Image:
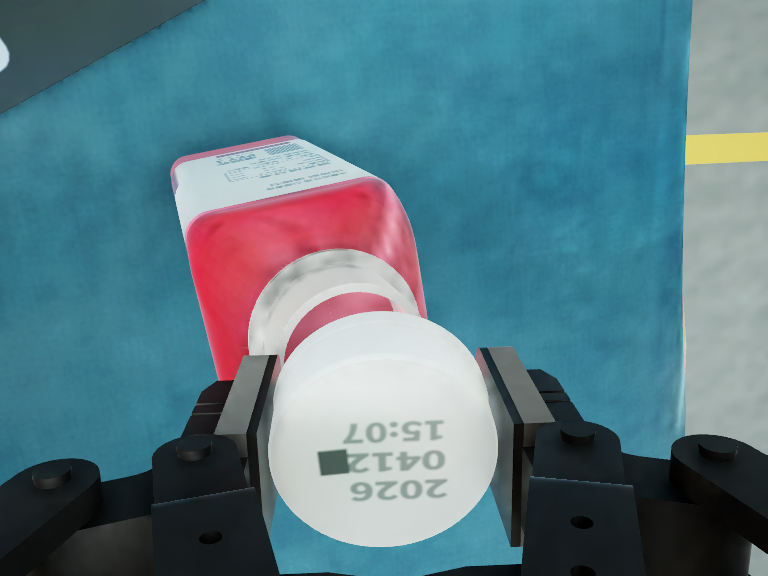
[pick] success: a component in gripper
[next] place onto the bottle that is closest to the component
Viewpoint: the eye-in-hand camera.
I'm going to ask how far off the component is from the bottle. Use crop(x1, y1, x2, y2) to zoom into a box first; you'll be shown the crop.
crop(200, 166, 610, 576)
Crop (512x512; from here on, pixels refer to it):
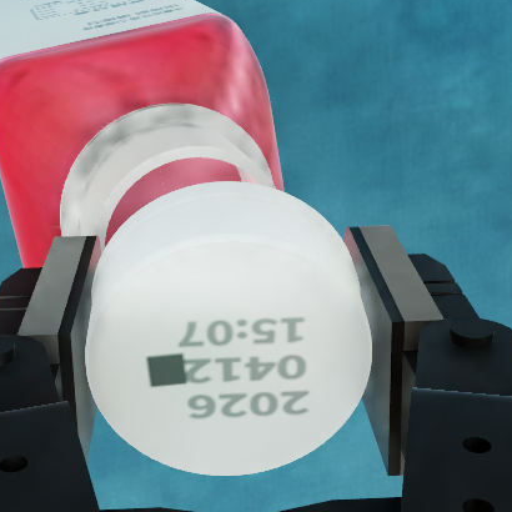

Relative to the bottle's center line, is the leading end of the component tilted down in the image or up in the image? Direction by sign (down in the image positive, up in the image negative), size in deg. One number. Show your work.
Leading end at (225, 300)
10 mm back along its center line: (227, 338)
If it were straight, that would be at (244, 328)
The difference has a component of 8.6 px down in the image
At about 6.4 px/mm, that's 8.6 / 6.4 = 1.3 mm
Its tail end leans asin(1.3 / 10) = 7° that way, so its leading end points up in the image
=> -7

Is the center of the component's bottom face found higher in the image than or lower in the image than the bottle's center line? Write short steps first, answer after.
Leading end at (225, 300), bottle at (192, 243)
Gap along the axis ≈ 18.9 mm
Pushed straight on, it lands at (194, 255)
Its miss has a component of 12.7 px down in the image
Scale that way ≈ 5.54 px/mm
Offset = 12.7 / 5.54 = 2.3 mm
=> lower

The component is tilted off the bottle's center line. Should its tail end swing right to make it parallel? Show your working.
Leading end at (225, 300)
10 mm back along its center line: (227, 338)
If it were straight, that would be at (244, 328)
The difference has a component of 16.1 px left
At about 6.79 px/mm, that's 16.1 / 6.79 = 2.4 mm
Its tail end leans asin(2.4 / 10) = 14° that way, so its leading end points right
=> yes
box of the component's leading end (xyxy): [91, 180, 357, 408]
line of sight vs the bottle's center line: 25°
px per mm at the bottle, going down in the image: 5.6
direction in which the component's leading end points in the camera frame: [-0.04, -0.40, 0.91]
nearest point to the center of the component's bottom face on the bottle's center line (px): (223, 286)
